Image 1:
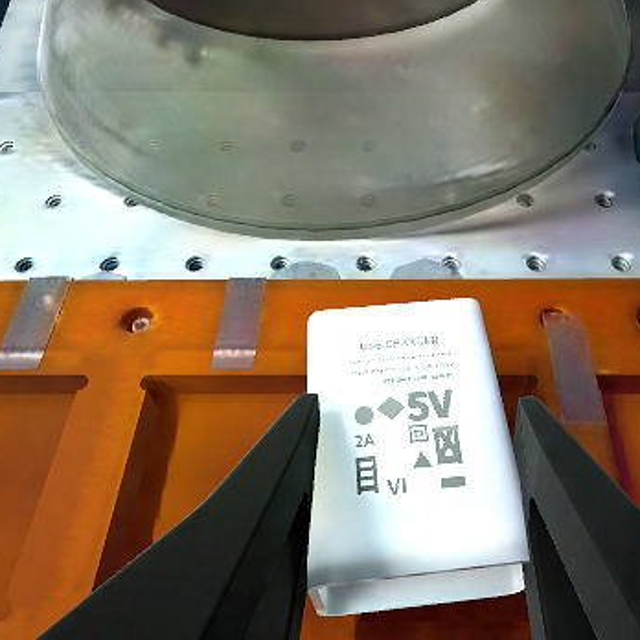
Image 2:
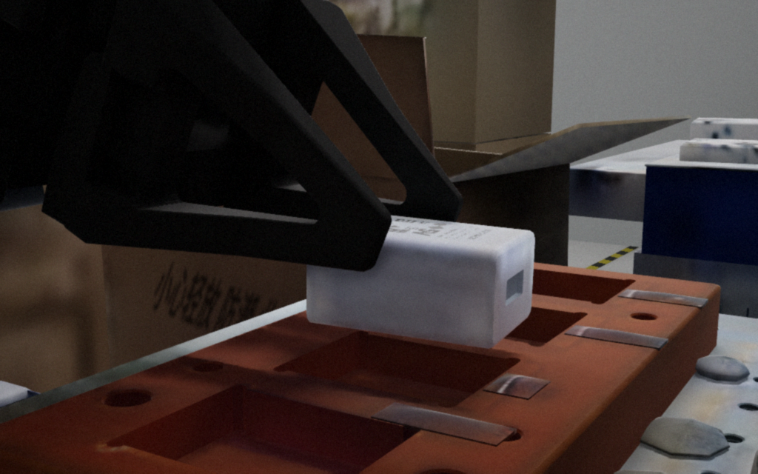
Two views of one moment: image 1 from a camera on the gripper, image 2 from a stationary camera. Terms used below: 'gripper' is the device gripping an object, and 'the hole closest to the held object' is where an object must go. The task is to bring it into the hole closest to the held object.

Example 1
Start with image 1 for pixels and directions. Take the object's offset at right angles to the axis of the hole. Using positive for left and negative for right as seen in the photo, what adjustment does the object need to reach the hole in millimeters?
-10.3 mm
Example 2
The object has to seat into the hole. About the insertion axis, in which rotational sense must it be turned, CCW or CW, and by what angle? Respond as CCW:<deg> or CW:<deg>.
CW:6
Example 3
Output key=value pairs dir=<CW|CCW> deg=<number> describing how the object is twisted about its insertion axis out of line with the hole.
dir=CCW deg=6
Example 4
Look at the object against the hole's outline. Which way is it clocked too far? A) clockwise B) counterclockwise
B
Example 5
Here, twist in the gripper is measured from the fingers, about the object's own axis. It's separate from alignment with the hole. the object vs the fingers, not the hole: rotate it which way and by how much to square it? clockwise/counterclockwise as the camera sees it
clockwise, 7°
